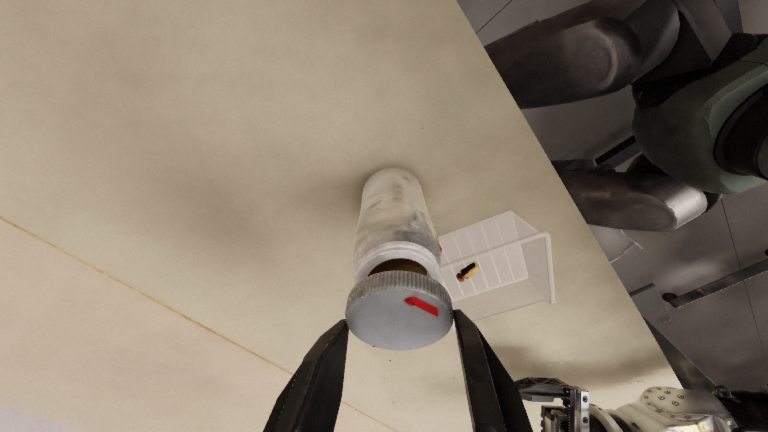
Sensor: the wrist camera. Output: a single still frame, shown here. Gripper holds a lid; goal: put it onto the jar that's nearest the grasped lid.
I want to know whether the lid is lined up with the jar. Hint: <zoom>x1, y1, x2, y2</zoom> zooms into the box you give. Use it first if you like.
<zoom>340, 240, 490, 390</zoom>
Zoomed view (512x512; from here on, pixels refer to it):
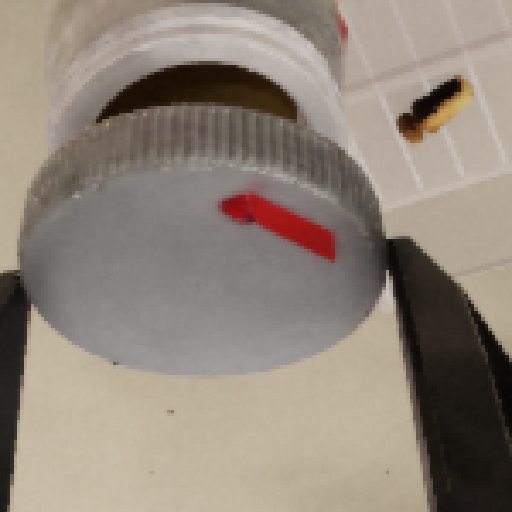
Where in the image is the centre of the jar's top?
(196, 154)
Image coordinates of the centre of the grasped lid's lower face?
(200, 226)
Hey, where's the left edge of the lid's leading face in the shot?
(26, 227)
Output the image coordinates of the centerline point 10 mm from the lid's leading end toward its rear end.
(200, 289)
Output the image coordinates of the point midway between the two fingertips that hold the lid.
(203, 256)
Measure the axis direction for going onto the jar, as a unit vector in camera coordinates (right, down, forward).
[0.00, -0.49, 0.87]
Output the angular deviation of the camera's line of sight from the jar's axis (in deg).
44°
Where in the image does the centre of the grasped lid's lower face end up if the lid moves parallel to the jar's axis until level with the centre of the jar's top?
(197, 181)
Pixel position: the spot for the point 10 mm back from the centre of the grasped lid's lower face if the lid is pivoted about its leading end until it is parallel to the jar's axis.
(204, 285)
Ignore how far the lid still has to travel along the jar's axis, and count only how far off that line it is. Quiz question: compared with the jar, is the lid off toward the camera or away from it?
Away from it
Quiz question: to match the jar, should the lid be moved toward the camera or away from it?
Toward it
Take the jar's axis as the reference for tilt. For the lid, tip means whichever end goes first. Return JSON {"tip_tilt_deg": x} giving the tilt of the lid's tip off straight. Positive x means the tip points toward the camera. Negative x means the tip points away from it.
{"tip_tilt_deg": 5}
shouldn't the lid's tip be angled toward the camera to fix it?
no
